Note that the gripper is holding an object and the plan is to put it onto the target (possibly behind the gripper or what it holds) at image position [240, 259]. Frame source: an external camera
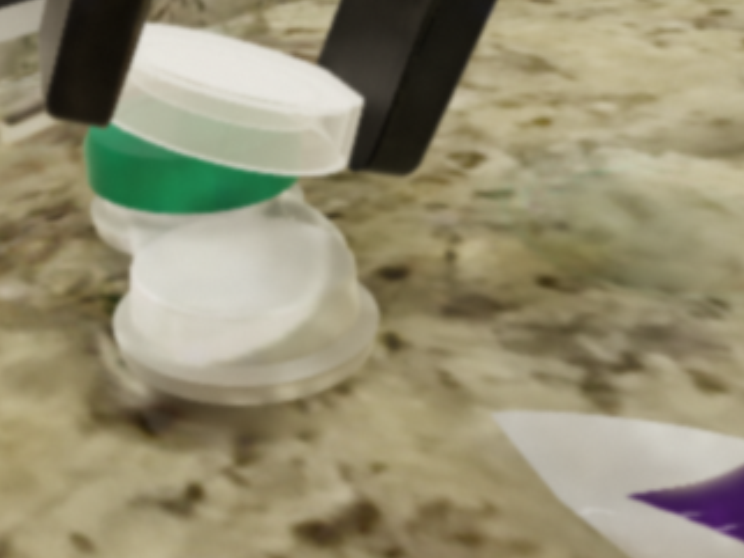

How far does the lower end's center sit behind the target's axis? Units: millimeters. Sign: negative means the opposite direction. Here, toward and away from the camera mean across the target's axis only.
3

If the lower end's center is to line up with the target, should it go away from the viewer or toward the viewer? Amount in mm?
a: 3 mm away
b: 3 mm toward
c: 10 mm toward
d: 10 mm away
b
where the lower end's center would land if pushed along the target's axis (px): (221, 247)
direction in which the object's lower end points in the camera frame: [-0.23, 0.91, 0.35]

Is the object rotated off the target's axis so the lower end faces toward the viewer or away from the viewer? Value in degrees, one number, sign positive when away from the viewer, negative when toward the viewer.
-5.8

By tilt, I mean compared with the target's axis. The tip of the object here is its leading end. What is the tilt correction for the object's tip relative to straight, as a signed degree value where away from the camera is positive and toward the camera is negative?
+5.8°
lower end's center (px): (214, 122)
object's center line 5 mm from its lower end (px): (226, 82)
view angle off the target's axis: 61.8°

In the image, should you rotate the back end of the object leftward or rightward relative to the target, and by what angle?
Leftward, 17.9°

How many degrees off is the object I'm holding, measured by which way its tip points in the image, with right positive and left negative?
-17.9°
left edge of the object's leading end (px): (81, 89)
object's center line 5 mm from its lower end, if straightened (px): (212, 82)
